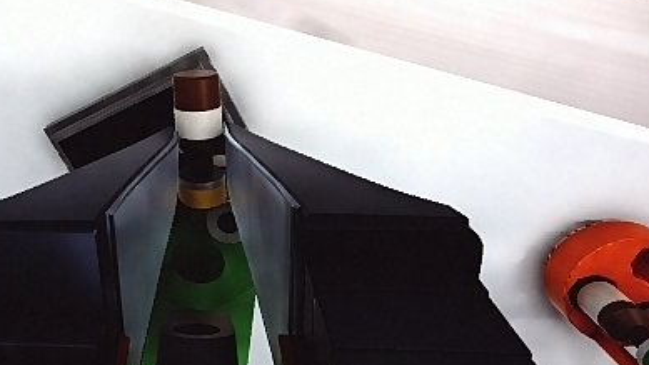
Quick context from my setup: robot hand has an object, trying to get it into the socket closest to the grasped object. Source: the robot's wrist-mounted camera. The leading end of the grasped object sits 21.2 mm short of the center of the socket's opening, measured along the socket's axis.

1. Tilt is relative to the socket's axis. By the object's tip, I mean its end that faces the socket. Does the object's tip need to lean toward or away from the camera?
It needs to lean away from the camera.
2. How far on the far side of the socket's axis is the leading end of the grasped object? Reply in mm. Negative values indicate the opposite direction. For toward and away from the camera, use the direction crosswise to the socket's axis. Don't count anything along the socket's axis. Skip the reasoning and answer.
4
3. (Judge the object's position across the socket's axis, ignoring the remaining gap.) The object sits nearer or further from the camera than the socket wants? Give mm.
Further, 4 mm.
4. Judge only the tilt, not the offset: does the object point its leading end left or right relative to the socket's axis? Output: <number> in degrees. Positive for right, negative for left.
8
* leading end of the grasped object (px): [202, 197]
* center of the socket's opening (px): [197, 259]
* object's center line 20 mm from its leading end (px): [199, 139]
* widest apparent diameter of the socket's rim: 55 px
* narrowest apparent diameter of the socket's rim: 43 px
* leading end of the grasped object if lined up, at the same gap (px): [202, 204]
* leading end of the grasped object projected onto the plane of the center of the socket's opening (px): [198, 250]
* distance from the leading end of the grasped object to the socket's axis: 4 mm
